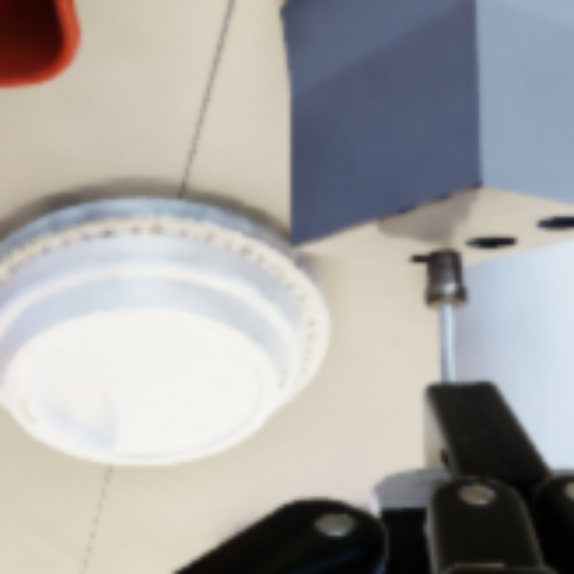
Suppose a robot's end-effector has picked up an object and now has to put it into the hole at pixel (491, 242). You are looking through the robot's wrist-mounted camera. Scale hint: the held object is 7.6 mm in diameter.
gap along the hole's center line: 3.1 mm
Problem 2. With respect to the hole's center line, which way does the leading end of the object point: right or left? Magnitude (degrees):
2° left
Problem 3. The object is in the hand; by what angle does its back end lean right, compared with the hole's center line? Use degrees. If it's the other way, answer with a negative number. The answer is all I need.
2
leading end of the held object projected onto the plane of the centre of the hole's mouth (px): (443,239)
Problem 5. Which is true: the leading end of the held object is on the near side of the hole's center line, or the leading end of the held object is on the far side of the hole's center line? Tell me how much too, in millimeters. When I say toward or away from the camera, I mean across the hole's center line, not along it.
Unclear from this view: probably between 13.0 mm to the near side and 1.0 mm to the near side. I'd look again from closer, or from another side.
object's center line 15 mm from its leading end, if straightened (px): (445,338)
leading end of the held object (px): (443,256)
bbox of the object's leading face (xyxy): [425, 249, 461, 262]
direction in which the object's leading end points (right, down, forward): [0.00, -0.94, 0.34]
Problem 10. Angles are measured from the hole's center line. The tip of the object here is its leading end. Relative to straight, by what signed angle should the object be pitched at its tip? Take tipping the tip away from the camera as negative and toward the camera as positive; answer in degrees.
+9°
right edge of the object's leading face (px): (461,255)
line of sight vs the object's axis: 68°
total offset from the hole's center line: 9.4 mm
